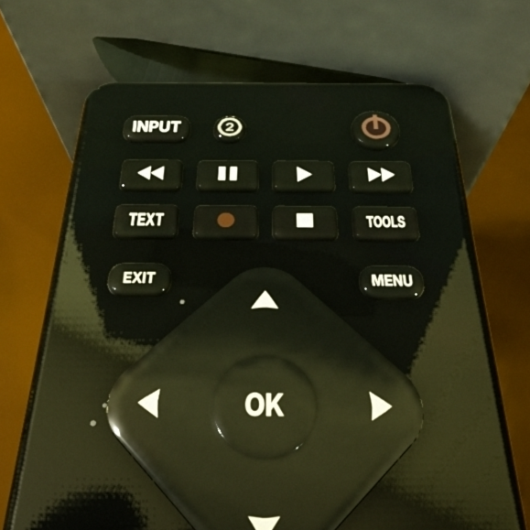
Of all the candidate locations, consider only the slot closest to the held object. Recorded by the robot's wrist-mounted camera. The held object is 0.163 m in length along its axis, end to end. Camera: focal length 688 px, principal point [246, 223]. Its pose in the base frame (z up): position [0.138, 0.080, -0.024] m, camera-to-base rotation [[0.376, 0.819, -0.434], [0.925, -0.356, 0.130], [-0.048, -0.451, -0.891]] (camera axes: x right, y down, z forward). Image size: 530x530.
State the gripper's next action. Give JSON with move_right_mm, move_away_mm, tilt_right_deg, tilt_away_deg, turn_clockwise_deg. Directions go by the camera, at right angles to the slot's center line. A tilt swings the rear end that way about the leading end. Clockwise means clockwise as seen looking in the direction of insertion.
{"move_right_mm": -1.6, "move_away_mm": 2.6, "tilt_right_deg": -10, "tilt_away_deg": 8, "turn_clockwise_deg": 0}

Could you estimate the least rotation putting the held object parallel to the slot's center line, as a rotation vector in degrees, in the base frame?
[3, 5, -11]

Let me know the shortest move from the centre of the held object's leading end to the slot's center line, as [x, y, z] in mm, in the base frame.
[-1.2, -1.7, -2.3]

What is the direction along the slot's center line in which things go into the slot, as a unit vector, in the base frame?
[-0.82, 0.57, 0.00]
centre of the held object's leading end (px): [265, 121]
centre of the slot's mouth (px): [260, 101]
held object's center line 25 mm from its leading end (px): [264, 252]
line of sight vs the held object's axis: 49°
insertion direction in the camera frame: [0.21, -0.88, 0.43]
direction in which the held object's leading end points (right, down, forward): [0.02, -0.84, 0.54]
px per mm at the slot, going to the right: 5.8
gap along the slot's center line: 6 mm
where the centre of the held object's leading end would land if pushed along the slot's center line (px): [272, 94]
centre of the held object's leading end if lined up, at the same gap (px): [253, 127]
